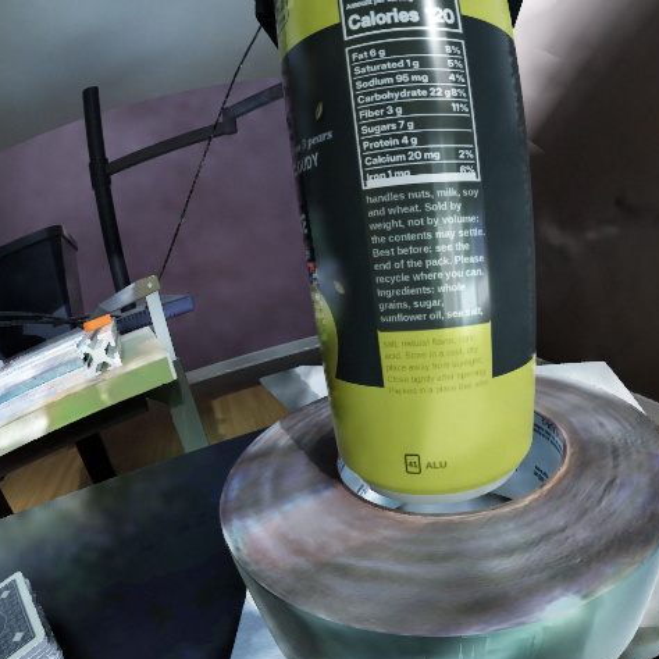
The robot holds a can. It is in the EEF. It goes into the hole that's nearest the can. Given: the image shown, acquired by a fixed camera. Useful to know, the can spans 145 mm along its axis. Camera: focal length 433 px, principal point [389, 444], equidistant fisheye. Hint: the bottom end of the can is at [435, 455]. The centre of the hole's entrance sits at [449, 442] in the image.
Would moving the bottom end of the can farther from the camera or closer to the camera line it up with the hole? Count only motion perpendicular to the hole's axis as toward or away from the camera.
Farther
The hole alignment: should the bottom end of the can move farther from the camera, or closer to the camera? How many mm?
16.3 mm farther
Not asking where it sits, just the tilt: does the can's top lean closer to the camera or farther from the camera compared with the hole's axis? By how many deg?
0.4 deg closer
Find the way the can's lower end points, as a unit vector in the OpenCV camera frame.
[0.11, 0.87, 0.48]
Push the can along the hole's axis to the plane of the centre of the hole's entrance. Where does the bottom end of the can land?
[437, 470]
